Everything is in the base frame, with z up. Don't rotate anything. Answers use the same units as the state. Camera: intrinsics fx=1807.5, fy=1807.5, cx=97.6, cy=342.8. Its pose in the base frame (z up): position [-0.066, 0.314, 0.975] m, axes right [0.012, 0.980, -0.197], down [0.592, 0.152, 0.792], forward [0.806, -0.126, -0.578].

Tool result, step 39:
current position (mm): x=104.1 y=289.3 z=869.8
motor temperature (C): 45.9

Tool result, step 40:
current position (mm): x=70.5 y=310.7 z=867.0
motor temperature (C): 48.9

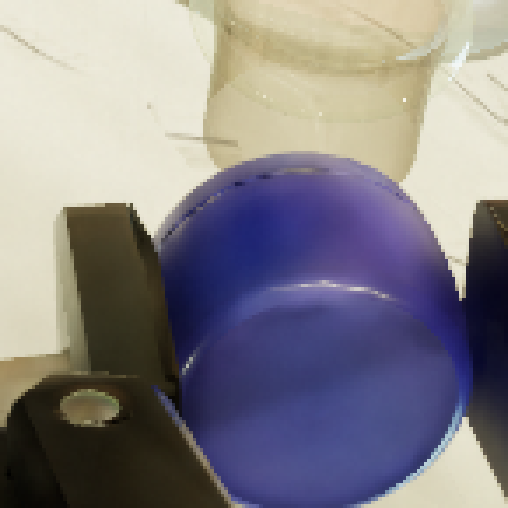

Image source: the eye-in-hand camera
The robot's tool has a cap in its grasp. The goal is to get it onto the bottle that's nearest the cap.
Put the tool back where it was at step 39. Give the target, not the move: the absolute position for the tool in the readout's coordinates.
x=104.1 y=289.3 z=869.8
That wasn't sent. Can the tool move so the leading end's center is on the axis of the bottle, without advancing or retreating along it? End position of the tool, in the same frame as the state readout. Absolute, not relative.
x=70.4 y=310.5 z=867.0
